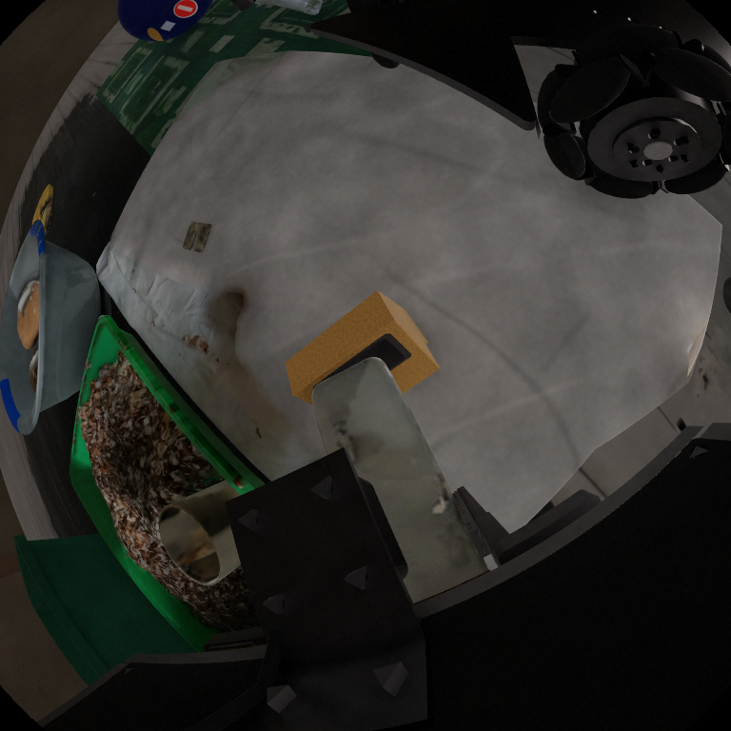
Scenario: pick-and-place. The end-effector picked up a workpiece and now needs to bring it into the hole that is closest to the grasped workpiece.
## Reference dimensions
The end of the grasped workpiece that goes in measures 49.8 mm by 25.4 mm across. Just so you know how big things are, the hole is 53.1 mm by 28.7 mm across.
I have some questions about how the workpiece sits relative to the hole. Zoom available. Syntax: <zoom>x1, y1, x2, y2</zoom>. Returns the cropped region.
<zoom>200, 320, 550, 670</zoom>
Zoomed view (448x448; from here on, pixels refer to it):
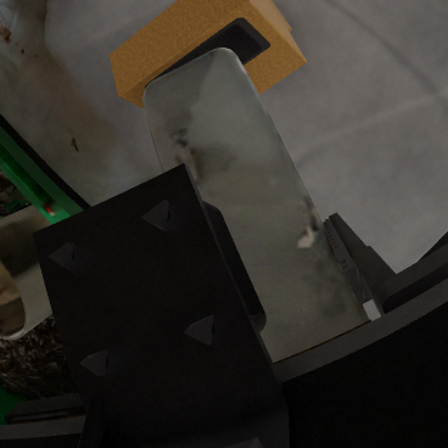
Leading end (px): x=191, y=76
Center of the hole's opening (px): x=207, y=66
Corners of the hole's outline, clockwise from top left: x=150, y=85, x=235, y=22, x=263, y=48, x=184, y=103
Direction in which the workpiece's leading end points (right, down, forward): [-0.33, -0.72, 0.62]
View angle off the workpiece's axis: 53.1°
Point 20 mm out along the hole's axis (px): x=220, y=97
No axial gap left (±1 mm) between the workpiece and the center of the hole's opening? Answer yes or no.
No
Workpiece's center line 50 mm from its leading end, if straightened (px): x=225, y=164
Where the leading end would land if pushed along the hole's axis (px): x=189, y=70
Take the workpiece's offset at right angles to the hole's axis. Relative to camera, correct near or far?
Far
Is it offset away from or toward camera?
Toward
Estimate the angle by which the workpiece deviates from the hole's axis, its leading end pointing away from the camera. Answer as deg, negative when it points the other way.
0.5
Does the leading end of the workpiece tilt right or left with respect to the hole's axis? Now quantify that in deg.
Left, 1.0°
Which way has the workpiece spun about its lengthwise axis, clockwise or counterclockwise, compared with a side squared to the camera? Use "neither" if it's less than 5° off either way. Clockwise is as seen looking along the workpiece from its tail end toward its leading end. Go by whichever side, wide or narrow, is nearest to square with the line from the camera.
Counterclockwise
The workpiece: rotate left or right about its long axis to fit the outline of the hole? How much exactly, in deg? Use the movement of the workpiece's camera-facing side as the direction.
Left, 14.5°
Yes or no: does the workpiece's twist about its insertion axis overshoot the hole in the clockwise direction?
Yes
